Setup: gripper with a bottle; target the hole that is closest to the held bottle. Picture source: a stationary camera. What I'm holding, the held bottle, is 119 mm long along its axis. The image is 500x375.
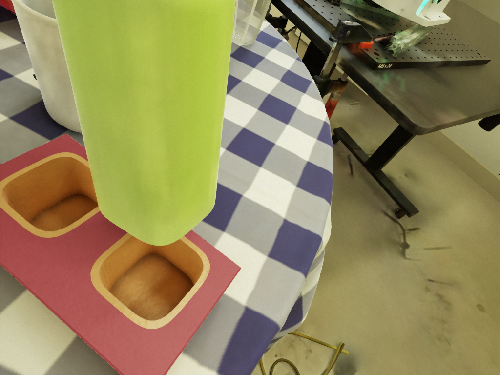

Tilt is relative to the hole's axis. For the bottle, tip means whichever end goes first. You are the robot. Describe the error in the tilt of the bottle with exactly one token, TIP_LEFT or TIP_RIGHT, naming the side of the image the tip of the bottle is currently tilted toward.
TIP_RIGHT
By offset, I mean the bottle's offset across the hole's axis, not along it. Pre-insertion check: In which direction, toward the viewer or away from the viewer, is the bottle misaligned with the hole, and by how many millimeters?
Away from the viewer, 15.7 mm
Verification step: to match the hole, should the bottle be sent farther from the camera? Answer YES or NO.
NO
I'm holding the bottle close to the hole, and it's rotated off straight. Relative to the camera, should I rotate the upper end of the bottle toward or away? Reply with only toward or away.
toward
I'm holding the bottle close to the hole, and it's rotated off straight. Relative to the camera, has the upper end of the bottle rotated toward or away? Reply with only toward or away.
away
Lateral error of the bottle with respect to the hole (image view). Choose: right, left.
Right
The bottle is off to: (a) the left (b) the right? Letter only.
b
